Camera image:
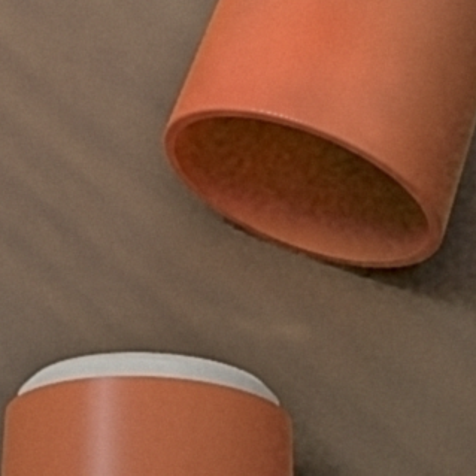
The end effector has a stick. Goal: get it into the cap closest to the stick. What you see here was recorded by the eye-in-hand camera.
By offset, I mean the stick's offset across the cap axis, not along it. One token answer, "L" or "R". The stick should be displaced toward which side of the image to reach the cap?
R
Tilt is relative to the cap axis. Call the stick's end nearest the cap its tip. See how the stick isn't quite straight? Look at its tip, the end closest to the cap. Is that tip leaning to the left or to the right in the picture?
Left
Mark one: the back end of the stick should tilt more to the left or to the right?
left
